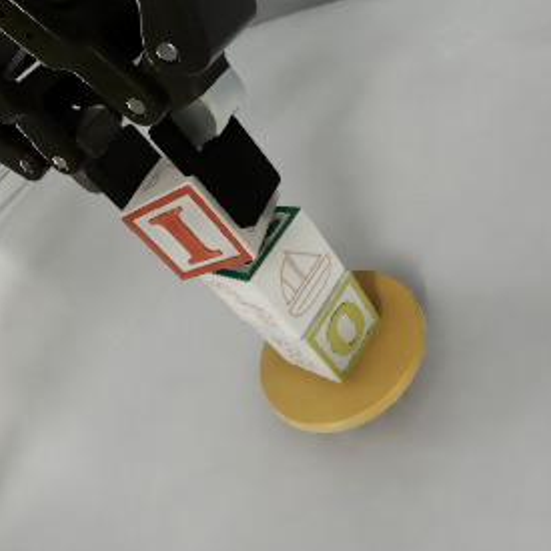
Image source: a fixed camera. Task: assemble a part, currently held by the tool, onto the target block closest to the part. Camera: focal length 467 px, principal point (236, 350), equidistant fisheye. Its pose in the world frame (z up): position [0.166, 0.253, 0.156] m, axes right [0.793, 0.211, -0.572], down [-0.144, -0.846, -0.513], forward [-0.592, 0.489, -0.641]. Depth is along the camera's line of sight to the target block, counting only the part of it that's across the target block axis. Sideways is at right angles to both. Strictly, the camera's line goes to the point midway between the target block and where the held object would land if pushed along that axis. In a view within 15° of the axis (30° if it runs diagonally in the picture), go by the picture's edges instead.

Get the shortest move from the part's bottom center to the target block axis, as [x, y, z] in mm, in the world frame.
[4.1, -0.8, 0.0]
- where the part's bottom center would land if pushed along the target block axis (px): (234, 240)
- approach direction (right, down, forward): [0.57, 0.51, 0.64]

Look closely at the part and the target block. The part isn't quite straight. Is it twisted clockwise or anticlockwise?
anticlockwise
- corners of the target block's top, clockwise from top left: (241, 202), (304, 205), (248, 284), (190, 269)

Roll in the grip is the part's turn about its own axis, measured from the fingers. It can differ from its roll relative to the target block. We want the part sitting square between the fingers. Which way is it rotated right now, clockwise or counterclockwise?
Right now it's rotated counterclockwise, by 9°.

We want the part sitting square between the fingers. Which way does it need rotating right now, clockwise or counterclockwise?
It needs rotating clockwise, by 9°.

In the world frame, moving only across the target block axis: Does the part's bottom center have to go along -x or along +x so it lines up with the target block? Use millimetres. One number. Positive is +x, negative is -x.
4.1
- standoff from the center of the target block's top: 1.3 mm
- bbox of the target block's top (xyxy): [190, 202, 304, 284]

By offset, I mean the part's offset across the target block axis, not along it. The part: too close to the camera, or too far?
Too far

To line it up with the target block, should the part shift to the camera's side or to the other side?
the camera's side
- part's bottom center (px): (232, 237)
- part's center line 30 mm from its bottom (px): (171, 168)
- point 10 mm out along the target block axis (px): (225, 217)

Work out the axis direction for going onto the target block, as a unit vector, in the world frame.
[0.00, 0.00, -1.00]
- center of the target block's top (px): (244, 238)
